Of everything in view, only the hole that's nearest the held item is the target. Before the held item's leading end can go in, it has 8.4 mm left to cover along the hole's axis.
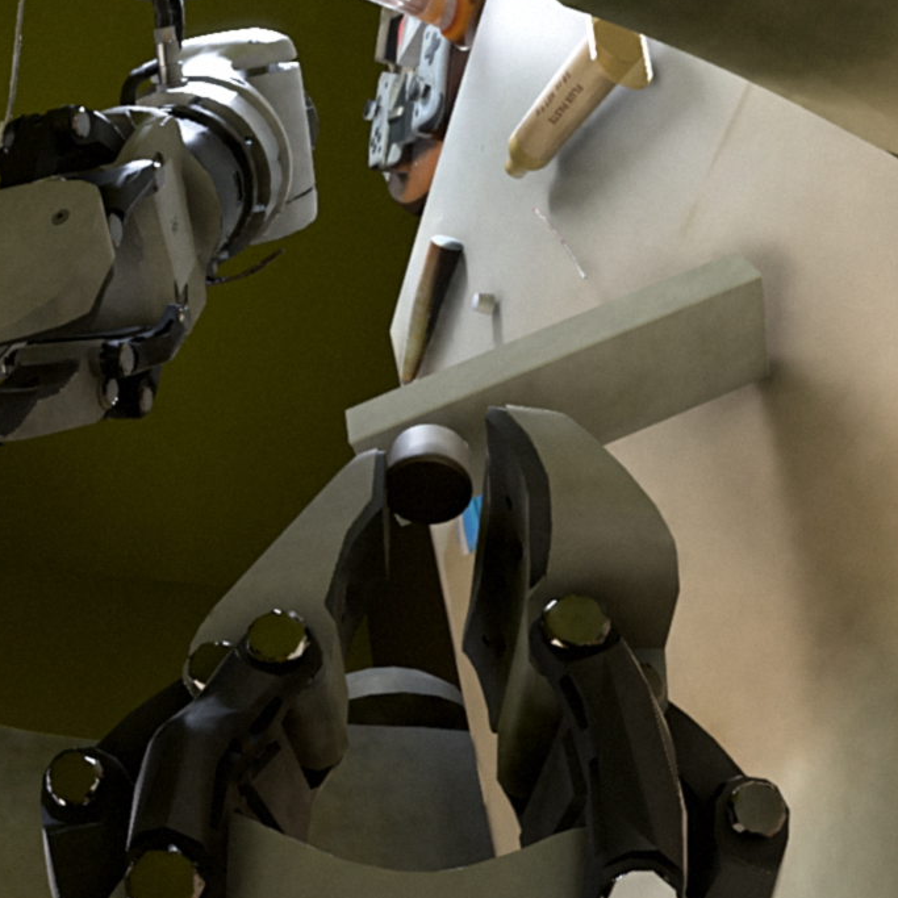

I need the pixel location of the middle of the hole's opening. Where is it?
(433, 461)
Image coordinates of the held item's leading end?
(429, 455)
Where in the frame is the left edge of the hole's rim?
(396, 470)
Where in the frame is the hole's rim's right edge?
(470, 452)
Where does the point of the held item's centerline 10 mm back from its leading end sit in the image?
(427, 490)
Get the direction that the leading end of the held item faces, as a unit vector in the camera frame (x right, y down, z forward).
[0.07, -0.61, 0.79]
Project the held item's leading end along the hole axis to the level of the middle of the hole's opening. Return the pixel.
(423, 428)
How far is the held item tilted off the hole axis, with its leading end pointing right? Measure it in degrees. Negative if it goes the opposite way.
11
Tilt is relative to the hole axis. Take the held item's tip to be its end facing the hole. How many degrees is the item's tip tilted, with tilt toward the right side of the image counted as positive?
11°
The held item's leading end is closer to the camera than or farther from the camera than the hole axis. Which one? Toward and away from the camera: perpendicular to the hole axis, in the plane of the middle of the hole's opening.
closer
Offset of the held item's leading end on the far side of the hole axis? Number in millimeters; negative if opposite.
-9
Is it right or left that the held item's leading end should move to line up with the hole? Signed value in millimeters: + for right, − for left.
0
